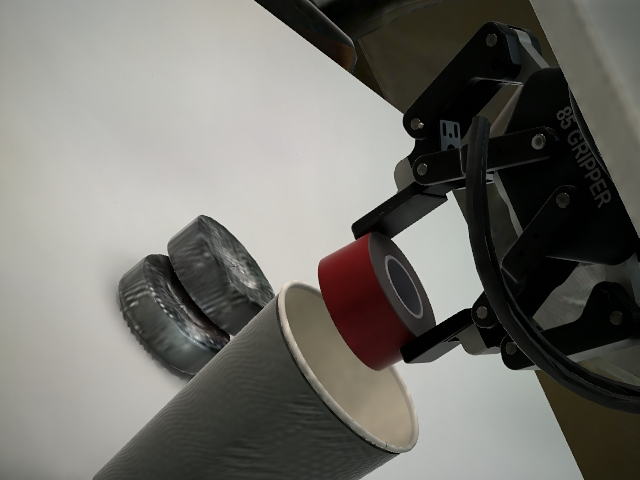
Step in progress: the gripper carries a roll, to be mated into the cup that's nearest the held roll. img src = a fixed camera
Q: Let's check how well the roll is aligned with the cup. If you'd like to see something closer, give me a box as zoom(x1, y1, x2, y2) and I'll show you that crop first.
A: zoom(160, 150, 490, 480)
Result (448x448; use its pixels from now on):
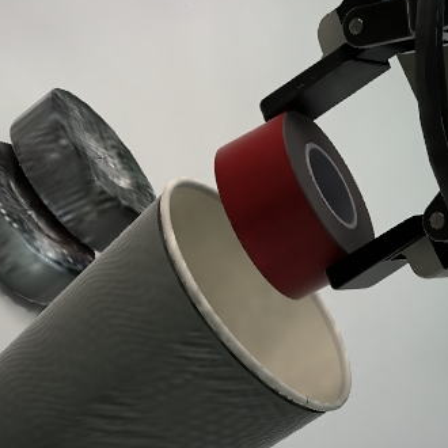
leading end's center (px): [261, 222]
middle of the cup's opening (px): [257, 292]
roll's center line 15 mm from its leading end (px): [302, 200]
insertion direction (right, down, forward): [-0.73, 0.60, 0.32]
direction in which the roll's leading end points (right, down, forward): [-0.83, 0.46, 0.31]
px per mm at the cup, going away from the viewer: 1.1
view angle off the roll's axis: 72°
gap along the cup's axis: 17.7 mm
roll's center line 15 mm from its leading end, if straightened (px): [297, 193]
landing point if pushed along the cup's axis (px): [218, 256]

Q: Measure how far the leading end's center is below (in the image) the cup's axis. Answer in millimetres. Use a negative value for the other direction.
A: -16.2

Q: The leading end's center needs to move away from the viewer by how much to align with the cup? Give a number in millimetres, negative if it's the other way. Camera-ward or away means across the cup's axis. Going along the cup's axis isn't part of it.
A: 7.4

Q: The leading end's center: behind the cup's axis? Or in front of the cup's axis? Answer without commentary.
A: in front

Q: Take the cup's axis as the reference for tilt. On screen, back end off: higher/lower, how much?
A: Lower, 10°

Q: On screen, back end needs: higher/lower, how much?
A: Higher, 10°

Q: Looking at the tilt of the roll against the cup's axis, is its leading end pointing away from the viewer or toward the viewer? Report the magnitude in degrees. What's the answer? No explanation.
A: 1° toward
